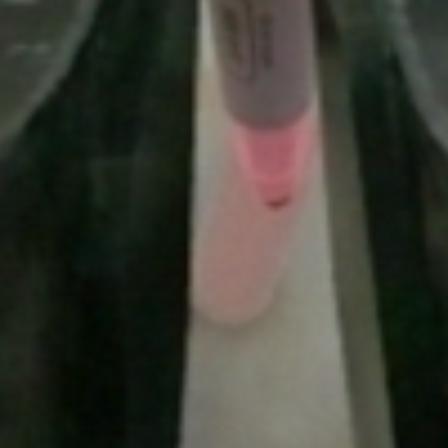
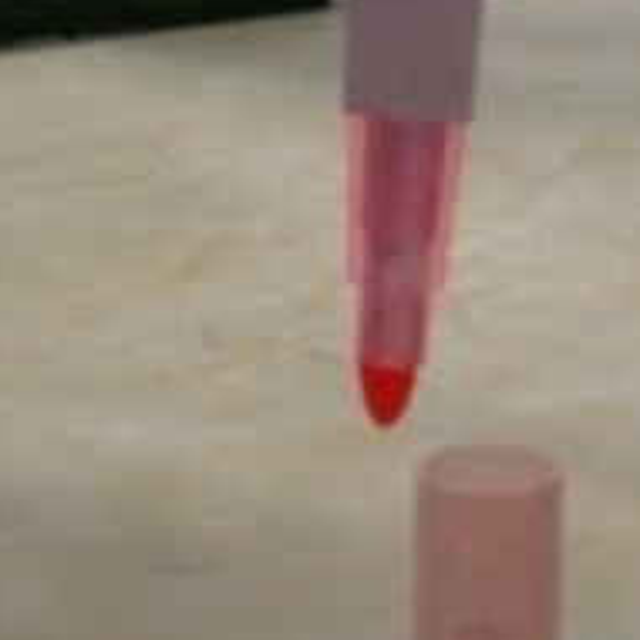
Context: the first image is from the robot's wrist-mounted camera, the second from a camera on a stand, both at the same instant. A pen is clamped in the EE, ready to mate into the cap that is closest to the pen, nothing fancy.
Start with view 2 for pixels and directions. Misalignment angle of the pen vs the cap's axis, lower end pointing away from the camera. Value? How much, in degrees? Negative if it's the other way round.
-12
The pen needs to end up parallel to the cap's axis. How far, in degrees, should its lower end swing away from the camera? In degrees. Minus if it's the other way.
+12
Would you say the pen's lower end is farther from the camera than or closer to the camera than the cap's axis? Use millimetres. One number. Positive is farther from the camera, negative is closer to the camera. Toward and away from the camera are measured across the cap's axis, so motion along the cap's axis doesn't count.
+4
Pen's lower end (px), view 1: [275, 202]
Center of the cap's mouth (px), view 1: [279, 138]
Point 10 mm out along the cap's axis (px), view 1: [294, 98]
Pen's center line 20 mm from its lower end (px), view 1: [269, 118]
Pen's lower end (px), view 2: [384, 429]
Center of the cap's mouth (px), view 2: [489, 466]
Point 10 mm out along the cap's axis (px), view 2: [491, 353]
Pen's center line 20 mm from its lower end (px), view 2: [401, 194]
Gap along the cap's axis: 2 mm
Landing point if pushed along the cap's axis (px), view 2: [384, 449]
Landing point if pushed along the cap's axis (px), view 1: [272, 209]
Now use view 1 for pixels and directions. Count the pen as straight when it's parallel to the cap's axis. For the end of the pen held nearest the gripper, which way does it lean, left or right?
left
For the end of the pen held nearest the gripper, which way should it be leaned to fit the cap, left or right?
right
